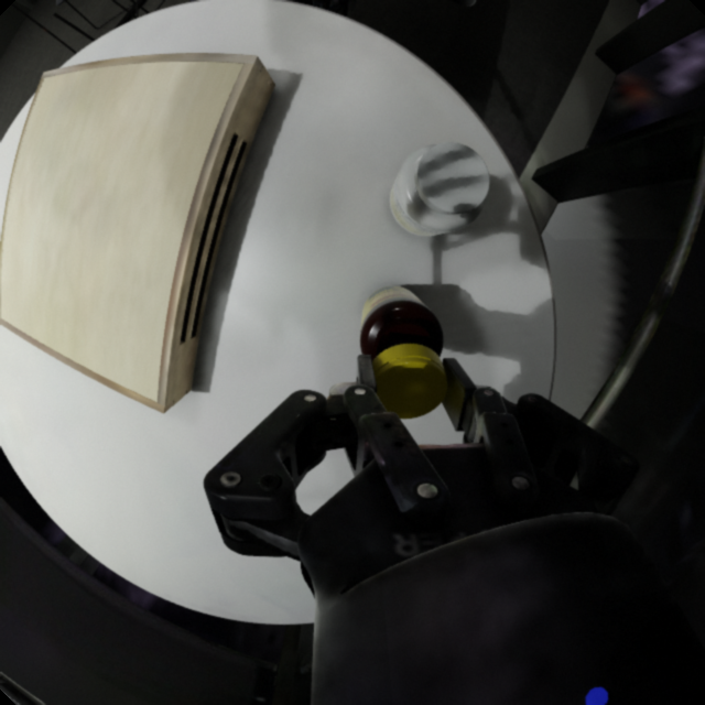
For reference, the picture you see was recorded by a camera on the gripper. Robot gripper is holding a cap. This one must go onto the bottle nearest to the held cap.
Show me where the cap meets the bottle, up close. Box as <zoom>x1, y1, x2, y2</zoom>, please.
<zoom>360, 270, 500, 410</zoom>
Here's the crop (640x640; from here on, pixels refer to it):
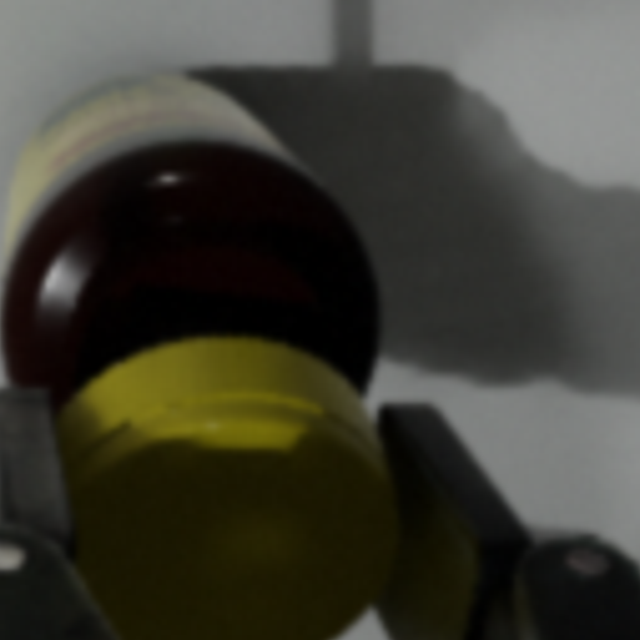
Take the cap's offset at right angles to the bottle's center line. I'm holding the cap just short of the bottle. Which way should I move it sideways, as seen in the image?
Right.
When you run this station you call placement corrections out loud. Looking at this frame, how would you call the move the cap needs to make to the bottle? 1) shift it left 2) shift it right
2
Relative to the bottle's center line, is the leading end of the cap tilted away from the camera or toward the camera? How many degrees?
19 degrees toward
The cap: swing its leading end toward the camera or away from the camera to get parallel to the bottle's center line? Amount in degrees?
19 degrees away
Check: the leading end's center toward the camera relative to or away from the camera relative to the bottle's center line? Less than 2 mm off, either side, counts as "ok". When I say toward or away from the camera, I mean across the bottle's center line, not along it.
away
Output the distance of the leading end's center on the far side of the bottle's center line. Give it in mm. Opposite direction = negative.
8.3
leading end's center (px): [207, 478]
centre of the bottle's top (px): [209, 379]
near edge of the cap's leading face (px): [158, 344]
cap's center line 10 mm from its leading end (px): [219, 537]
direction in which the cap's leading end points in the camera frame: [-0.01, -0.60, 0.80]
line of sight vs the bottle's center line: 18 degrees
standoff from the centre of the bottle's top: 8.9 mm
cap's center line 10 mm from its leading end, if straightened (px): [217, 511]
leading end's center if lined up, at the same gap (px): [218, 402]
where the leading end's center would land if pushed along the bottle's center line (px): [200, 451]
